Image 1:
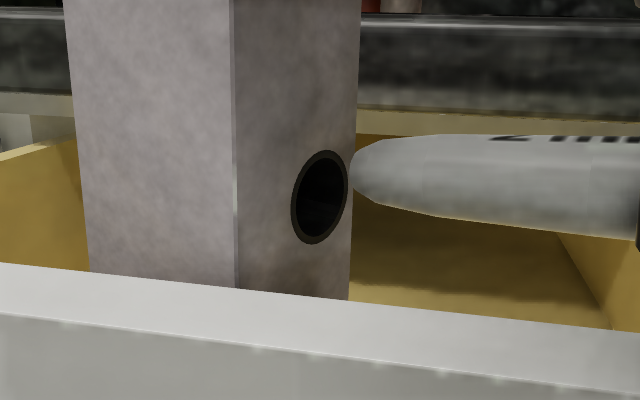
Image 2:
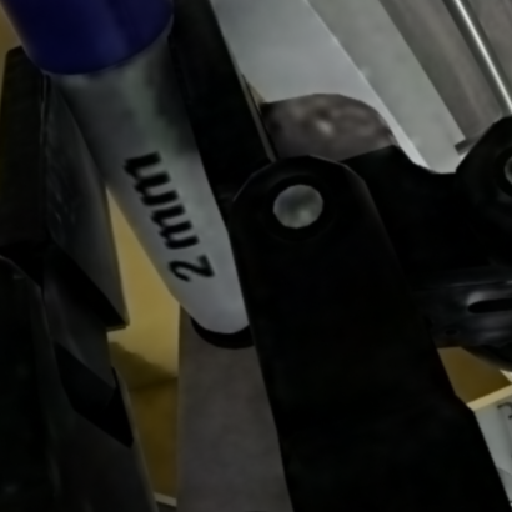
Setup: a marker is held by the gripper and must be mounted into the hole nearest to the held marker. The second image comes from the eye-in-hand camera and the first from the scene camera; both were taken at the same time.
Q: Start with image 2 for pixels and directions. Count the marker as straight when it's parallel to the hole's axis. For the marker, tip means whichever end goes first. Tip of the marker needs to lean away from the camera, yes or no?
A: No

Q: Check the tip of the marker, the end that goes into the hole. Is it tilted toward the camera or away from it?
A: Away from it

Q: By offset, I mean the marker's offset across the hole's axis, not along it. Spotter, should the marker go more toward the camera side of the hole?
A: No
